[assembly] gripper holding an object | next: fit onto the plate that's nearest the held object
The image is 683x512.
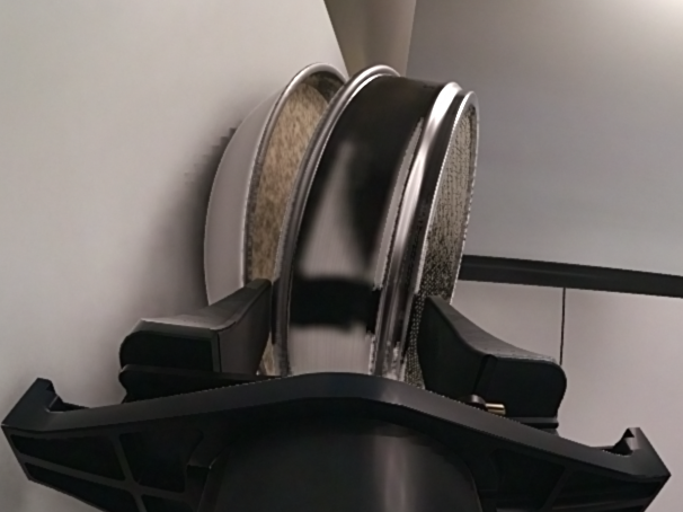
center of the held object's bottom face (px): (361, 253)
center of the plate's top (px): (332, 245)
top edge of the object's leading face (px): (396, 81)
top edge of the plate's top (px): (346, 76)
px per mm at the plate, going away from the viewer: 0.5
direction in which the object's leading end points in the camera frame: [-0.96, -0.22, 0.20]
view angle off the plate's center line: 73 deg
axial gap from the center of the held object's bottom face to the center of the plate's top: 21.0 mm
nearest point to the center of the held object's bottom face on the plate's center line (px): (366, 247)
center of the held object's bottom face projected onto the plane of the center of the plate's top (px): (326, 251)
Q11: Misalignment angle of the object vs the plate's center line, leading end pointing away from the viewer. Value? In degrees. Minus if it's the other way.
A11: 4
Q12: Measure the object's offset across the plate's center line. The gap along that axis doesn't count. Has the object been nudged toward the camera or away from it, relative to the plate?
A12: Toward it
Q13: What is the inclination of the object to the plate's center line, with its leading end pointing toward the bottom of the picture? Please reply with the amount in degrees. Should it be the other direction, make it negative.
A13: -7
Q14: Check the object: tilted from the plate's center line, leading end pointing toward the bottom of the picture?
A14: no
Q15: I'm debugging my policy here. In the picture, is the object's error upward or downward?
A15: Downward
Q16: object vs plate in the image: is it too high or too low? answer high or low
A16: low
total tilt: 8 deg
